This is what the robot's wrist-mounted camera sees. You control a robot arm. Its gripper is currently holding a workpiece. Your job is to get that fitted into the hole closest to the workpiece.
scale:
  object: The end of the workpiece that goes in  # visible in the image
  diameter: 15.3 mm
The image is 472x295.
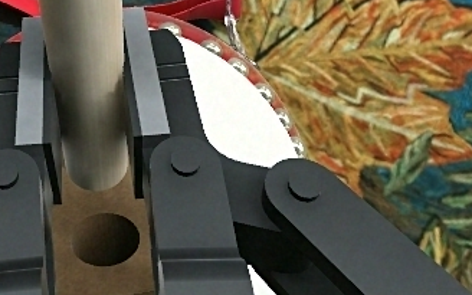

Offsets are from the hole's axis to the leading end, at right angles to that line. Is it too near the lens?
Yes
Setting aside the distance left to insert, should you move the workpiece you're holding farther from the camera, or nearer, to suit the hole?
Farther
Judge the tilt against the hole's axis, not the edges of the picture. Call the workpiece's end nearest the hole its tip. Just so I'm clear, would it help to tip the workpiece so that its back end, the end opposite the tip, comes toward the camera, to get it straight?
No
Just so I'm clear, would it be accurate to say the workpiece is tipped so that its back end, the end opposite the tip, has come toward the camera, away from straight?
Yes
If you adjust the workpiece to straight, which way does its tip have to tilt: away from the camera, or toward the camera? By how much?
Toward the camera, 13.6 degrees
